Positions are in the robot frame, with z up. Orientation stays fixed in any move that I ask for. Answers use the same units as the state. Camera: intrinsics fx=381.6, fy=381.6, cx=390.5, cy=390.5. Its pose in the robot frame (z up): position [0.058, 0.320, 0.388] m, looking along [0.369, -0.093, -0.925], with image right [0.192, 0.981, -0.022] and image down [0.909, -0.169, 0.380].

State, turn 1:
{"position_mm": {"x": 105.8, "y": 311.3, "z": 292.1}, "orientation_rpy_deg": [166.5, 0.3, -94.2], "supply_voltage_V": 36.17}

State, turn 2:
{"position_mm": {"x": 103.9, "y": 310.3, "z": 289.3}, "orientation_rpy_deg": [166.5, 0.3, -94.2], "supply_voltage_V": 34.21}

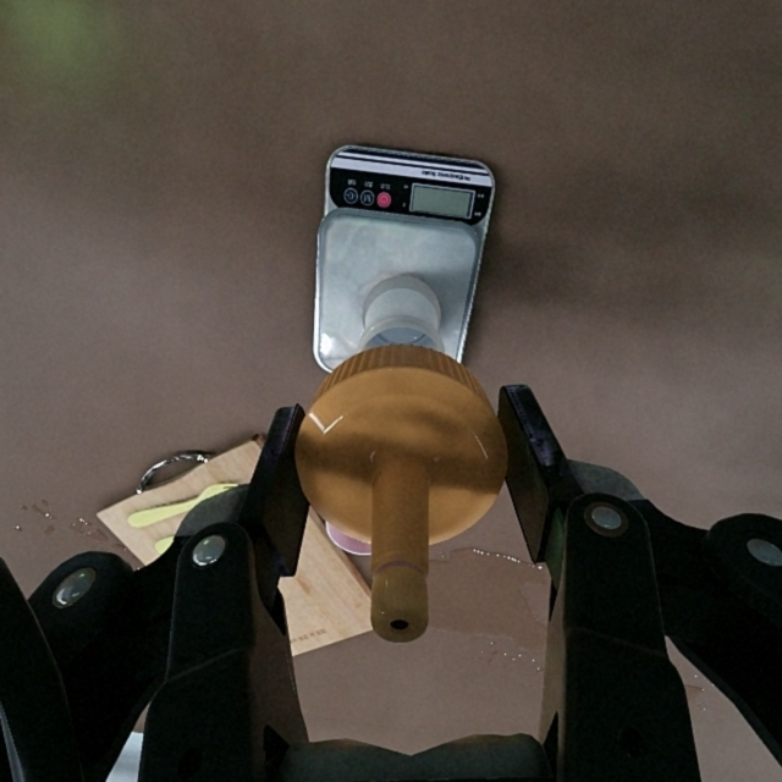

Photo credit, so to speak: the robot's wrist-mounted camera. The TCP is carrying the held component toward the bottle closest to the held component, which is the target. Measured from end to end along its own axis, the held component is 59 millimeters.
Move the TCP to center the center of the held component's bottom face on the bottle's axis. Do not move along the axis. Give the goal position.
{"x": 118.9, "y": 308.1, "z": 289.3}

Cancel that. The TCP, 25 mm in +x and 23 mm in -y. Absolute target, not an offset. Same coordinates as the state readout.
{"x": 128.9, "y": 287.3, "z": 289.3}
